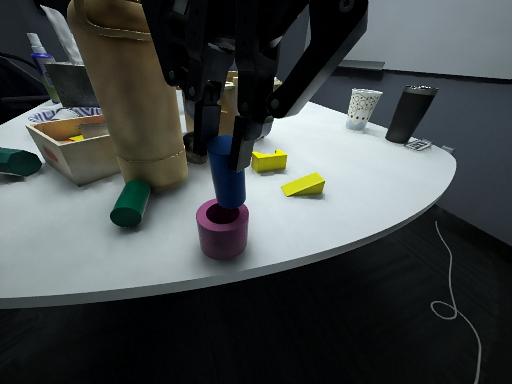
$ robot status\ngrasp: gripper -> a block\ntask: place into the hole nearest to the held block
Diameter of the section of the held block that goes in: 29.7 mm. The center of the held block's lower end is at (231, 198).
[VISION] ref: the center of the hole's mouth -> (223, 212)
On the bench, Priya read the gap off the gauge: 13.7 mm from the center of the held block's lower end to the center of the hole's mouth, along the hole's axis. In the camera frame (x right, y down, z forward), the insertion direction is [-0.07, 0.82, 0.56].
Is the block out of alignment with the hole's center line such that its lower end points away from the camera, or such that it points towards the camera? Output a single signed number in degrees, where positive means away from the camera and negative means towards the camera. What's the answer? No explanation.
10
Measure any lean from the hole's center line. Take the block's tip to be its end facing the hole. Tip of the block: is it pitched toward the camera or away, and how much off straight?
Away, 10°
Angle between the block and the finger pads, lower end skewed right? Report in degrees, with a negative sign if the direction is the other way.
3
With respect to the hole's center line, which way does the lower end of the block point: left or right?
right
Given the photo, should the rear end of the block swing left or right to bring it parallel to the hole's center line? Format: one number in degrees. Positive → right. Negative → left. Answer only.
4
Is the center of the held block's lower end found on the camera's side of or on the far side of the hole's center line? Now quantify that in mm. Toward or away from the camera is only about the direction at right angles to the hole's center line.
far side, 5.7 mm
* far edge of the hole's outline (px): (223, 202)
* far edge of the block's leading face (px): (230, 187)
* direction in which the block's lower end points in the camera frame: [-0.02, 0.70, 0.71]
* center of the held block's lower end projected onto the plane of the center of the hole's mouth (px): (231, 208)
